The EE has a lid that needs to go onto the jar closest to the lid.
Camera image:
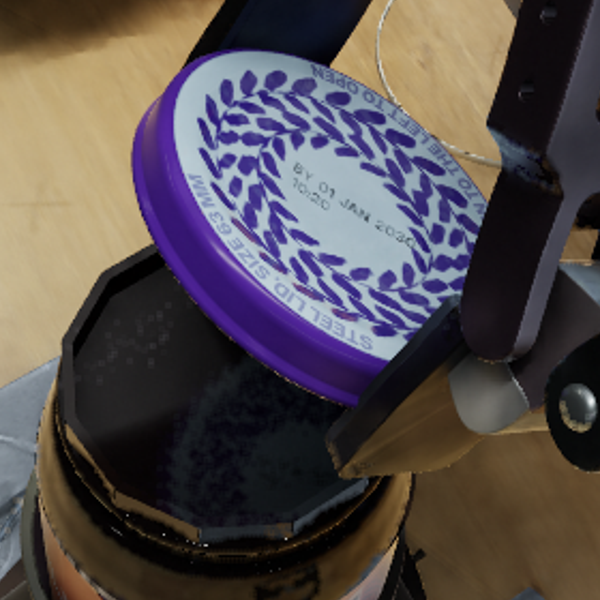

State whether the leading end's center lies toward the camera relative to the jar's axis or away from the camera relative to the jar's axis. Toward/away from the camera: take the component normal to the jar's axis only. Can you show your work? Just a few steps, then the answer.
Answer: Leading end at [317, 240], jar at [229, 369]
Gap along the axis ≈ 37.8 mm
Pushed straight on, it lands at [299, 357]
Its miss has a component of 20.7 px away from the camera
Scale that way ≈ 5.09 px/mm
Offset = 20.7 / 5.09 = 4.1 mm
So: Away
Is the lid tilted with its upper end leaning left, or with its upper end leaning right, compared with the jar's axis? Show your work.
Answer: Leading end at [317, 240]
10 mm back along its center line: [354, 198]
If it were straight, that would be at [323, 204]
The difference has a component of 30.7 px right
At about 6.72 px/mm, that's 30.7 / 6.72 = 4.6 mm
Its upper end leans asin(4.6 / 10) = 27° that way, so its leading end points left
So: Right
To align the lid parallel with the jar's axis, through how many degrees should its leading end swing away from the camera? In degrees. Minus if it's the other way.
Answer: +18
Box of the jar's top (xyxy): [61, 226, 402, 528]
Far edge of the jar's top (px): [248, 224]
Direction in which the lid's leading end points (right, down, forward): [-0.48, 0.59, 0.65]
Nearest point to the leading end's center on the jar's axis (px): [239, 254]
